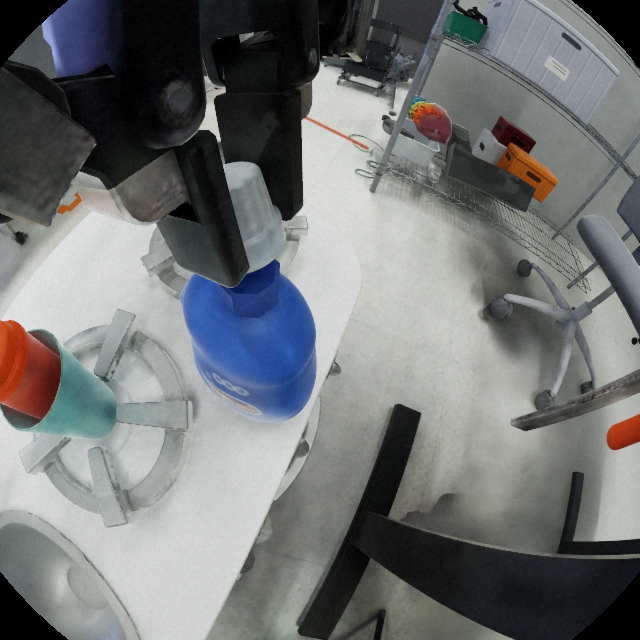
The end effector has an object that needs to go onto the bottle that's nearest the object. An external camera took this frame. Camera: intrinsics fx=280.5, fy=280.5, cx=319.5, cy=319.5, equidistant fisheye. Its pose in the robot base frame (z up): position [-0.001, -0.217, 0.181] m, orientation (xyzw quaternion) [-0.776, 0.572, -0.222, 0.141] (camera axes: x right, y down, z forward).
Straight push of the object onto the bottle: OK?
Not yet. Swing the object's tail end 14 degrees right and 9 degrees closer to the camera, pivoting on its bottom. Shift the object 0.8 mm right and 6.5 mm closer to the camera. Then push it straight on.
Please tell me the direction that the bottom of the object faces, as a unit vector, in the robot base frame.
[-0.04, -0.29, -0.96]
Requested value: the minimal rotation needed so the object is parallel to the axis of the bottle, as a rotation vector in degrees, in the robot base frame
[17, -2, 0]
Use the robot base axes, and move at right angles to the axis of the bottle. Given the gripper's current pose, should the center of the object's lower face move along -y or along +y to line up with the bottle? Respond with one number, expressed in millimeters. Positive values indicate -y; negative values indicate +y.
+3.5
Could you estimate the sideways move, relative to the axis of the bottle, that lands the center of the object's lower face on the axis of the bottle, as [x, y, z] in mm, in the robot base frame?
[-5.6, -3.5, 0.0]
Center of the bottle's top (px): (248, 271)
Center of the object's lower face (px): (245, 246)
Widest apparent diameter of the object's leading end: 83 px
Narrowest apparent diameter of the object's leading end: 49 px
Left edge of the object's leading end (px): (206, 257)
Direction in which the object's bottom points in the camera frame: [0.09, 0.57, 0.82]
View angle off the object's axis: 54 degrees
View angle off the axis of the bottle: 38 degrees
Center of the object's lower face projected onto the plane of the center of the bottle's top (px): (245, 254)
